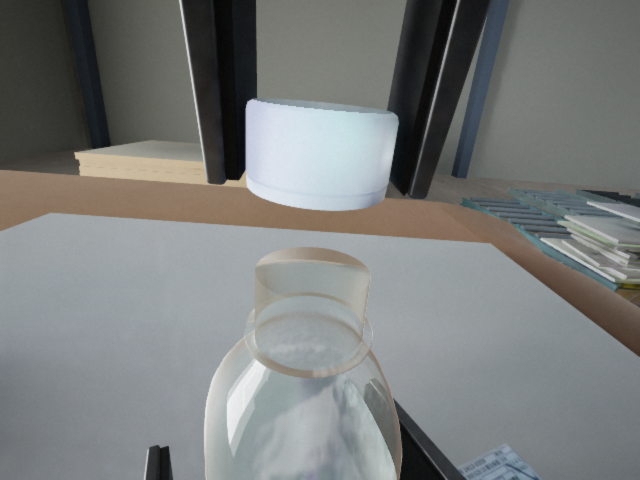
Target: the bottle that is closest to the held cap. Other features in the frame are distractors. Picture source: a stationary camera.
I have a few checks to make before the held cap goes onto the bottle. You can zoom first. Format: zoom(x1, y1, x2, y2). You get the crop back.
zoom(140, 30, 460, 350)
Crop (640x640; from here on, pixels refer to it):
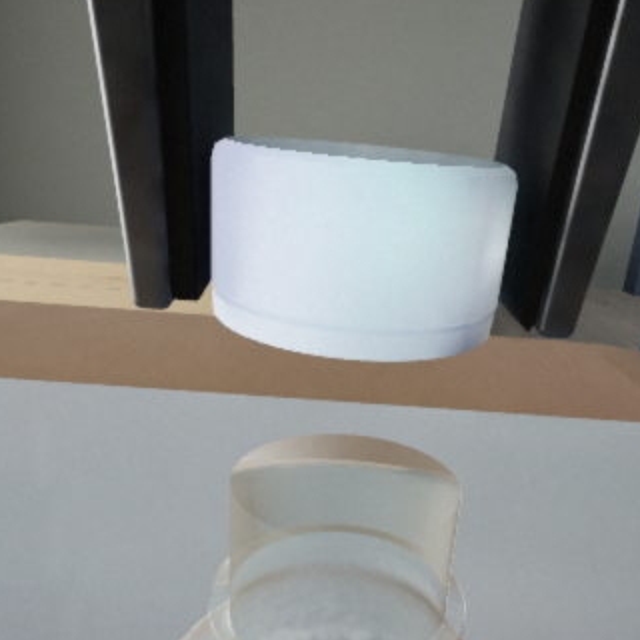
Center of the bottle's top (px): [346, 479]
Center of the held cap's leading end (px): [352, 312]
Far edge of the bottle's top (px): [349, 434]
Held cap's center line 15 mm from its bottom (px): [363, 197]
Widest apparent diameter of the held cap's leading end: 278 px
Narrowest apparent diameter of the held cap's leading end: 79 px
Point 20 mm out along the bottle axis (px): [356, 343]
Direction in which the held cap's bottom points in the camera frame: [-0.09, 0.90, 0.43]
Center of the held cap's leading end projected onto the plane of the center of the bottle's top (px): [342, 464]
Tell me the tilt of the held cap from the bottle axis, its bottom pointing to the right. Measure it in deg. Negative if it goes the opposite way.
-1
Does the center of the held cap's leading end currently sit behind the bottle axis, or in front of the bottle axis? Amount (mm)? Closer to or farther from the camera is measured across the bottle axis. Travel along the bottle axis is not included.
4.7 mm behind
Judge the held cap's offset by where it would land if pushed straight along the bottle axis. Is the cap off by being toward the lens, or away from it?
Away from the lens, 4.7 mm.
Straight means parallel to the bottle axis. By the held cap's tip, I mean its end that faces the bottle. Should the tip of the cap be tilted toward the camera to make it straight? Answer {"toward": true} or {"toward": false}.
{"toward": true}
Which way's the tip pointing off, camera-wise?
Away from the camera.
